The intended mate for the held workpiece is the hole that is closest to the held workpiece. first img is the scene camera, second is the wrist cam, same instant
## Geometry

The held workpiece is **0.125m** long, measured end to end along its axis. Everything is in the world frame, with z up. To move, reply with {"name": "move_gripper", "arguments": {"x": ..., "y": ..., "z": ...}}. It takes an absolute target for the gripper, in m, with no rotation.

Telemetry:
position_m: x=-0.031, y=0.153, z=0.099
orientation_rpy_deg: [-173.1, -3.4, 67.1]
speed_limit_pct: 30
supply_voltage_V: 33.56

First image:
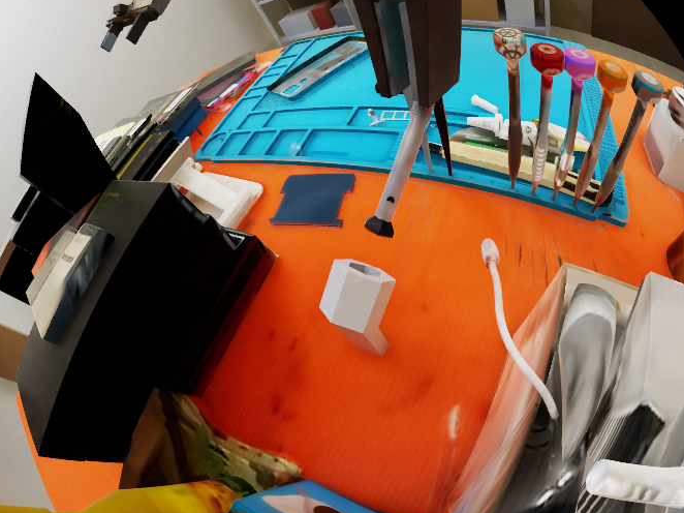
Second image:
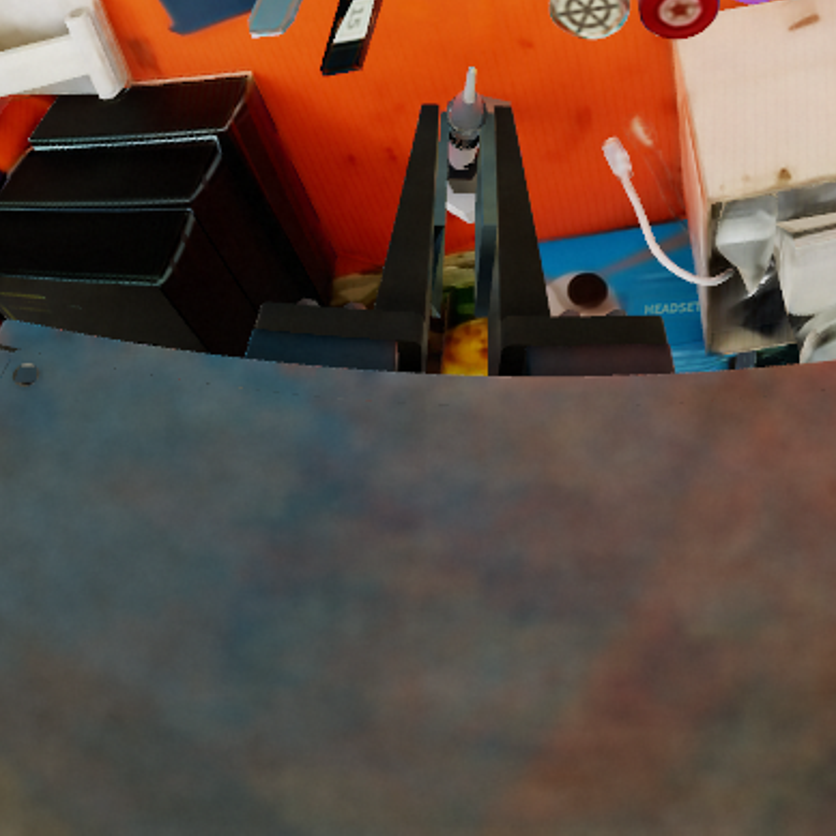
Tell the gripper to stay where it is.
{"name": "move_gripper", "arguments": {"x": -0.031, "y": 0.153, "z": 0.099}}
